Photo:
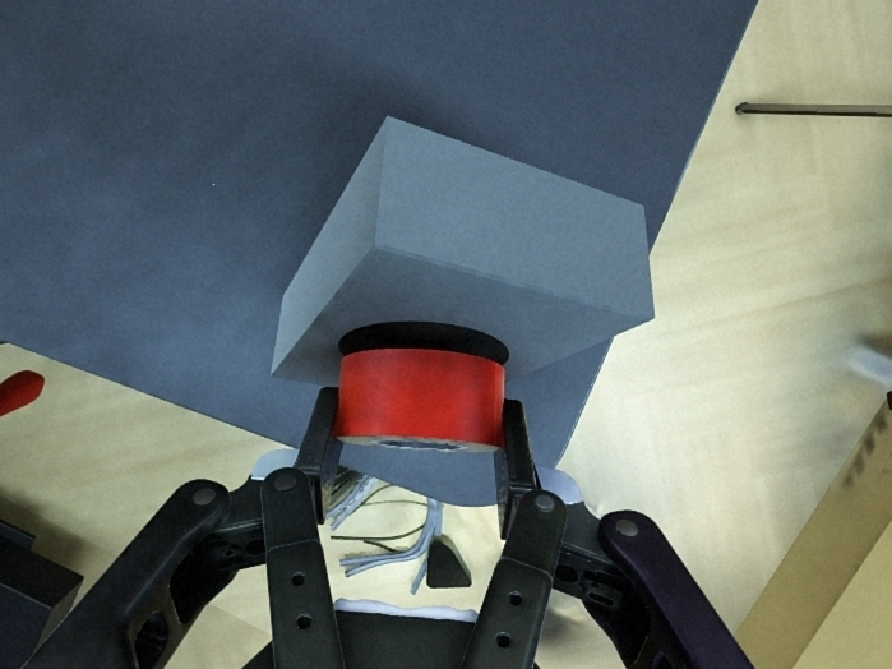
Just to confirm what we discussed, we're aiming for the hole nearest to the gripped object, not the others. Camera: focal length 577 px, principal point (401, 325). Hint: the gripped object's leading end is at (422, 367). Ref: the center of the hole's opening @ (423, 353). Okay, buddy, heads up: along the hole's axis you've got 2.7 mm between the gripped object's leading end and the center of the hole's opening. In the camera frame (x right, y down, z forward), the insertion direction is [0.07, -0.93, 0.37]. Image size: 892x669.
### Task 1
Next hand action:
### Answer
Tilt the gripped object's back end 6° toward the viewer, pivoting on its leading end. Shift the gripped object 5 mm toward the viewer. Then slide it straight in.
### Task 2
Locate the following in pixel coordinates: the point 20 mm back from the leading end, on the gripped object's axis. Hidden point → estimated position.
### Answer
(418, 430)
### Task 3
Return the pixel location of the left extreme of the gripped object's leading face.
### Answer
(342, 362)
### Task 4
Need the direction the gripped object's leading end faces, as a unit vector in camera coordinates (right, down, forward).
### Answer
[0.06, -0.96, 0.27]
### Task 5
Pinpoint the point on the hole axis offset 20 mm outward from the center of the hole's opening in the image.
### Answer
(419, 416)
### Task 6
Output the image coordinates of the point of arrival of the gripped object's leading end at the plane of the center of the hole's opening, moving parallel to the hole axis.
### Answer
(422, 359)
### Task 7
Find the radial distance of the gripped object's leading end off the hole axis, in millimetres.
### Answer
5 mm
